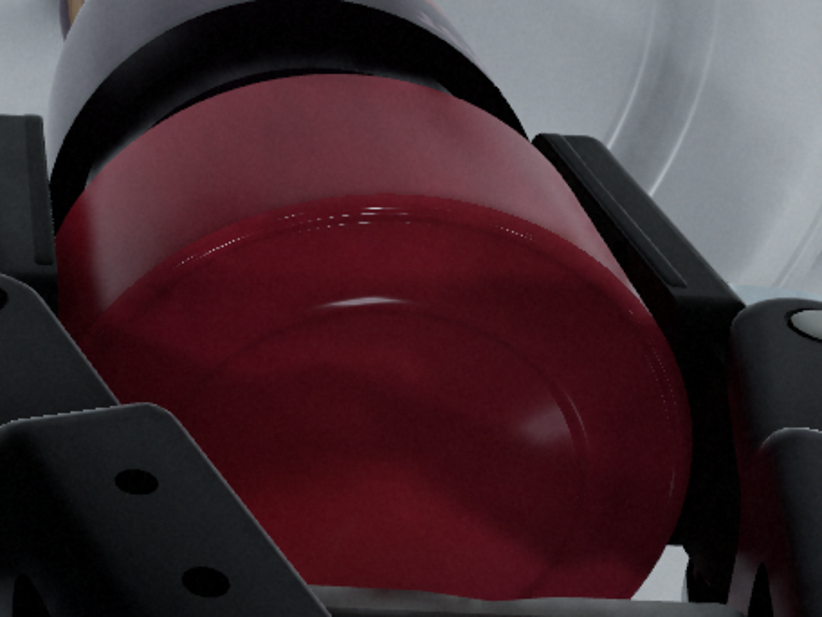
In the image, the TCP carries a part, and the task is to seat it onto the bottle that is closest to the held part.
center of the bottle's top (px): (306, 285)
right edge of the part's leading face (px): (596, 251)
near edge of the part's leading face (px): (241, 84)
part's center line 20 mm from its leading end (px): (359, 472)
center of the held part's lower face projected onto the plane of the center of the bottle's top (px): (306, 294)

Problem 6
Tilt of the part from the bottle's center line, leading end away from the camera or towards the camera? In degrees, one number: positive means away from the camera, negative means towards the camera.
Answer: -9

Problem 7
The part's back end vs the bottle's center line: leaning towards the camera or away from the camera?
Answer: away

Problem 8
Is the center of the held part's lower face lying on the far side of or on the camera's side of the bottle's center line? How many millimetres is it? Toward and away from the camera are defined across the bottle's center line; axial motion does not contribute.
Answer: far side, 0.8 mm
